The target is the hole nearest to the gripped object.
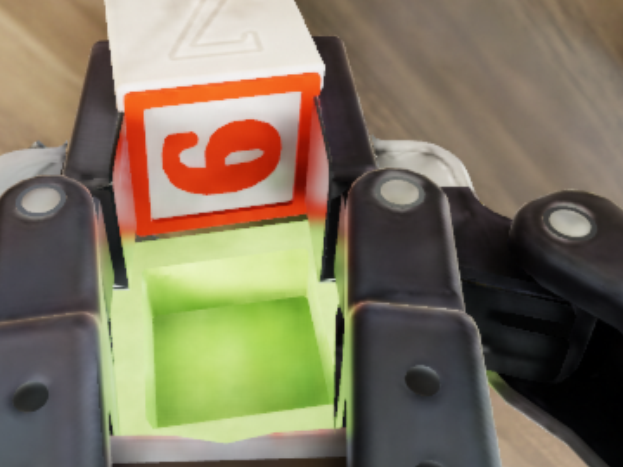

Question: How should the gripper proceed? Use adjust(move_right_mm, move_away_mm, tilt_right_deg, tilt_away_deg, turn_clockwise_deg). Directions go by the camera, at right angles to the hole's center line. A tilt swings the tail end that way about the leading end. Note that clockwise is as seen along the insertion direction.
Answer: adjust(0.9, -21.8, -4, -4, 4)
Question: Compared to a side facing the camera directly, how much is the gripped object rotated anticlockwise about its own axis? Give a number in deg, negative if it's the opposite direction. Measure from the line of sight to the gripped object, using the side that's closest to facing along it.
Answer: 8
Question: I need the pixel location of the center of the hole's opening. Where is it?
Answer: (233, 330)
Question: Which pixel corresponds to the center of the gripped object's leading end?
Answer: (208, 167)
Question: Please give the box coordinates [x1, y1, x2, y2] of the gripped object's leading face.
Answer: [116, 106, 313, 242]
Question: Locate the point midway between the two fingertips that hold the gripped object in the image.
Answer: (217, 79)
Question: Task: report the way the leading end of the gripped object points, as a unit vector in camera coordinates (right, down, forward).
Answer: [0.00, 0.78, 0.63]
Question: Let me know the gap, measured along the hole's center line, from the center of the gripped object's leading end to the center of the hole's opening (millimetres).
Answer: 19
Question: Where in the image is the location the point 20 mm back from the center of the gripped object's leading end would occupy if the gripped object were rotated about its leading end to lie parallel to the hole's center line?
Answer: (198, 82)
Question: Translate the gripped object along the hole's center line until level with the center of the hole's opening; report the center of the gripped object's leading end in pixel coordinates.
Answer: (216, 233)
